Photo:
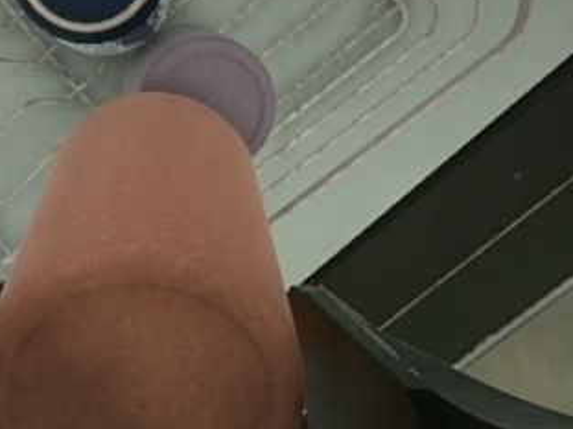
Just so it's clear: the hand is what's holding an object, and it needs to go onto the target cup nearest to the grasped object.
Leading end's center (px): (153, 195)
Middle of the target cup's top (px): (207, 108)
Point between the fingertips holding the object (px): (145, 270)
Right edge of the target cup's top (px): (276, 108)
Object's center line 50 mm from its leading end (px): (149, 242)
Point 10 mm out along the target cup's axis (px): (209, 110)

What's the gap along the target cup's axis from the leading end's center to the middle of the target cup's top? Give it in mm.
Hard to tell from nearly end-on: about 2 to 27 mm. A look from the side would settle it.
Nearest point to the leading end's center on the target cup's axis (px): (210, 111)
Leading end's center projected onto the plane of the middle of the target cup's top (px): (152, 188)

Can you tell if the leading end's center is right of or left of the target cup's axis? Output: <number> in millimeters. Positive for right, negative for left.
-23.4

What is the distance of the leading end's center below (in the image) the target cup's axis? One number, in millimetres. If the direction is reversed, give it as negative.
35.2

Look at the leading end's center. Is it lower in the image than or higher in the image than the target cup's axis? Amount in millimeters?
Lower, 35.2 mm

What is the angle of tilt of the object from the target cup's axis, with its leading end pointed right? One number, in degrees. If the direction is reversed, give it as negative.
1

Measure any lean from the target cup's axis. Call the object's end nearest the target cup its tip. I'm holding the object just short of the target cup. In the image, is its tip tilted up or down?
Up

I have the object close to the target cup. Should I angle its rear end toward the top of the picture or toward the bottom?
Top
